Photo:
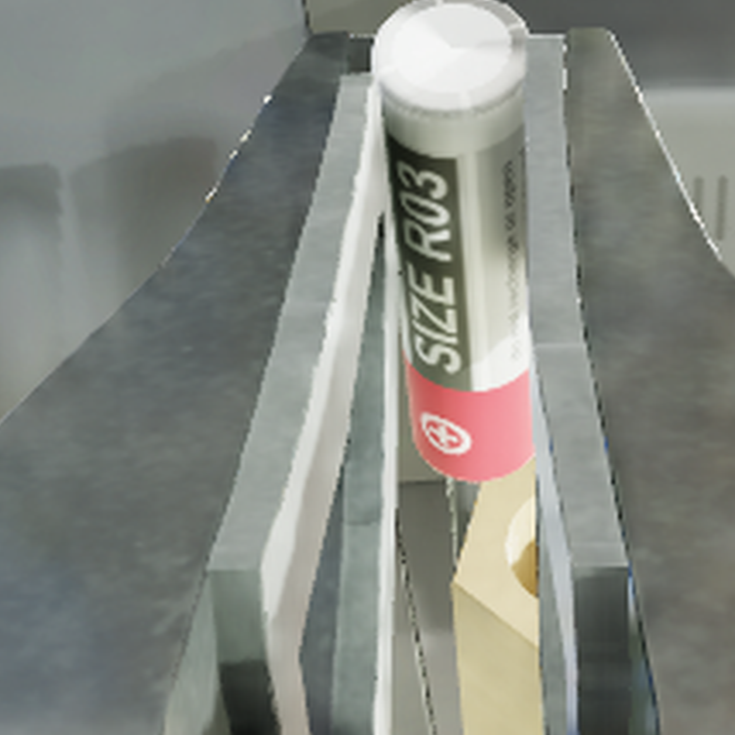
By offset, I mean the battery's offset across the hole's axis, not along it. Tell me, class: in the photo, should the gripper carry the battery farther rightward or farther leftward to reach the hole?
It should carry it farther rightward.

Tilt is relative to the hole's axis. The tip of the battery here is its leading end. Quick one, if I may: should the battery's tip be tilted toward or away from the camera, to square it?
Toward

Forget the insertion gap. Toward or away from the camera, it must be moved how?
Away from the camera

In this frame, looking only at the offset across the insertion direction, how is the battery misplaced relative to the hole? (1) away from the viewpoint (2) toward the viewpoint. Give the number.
2
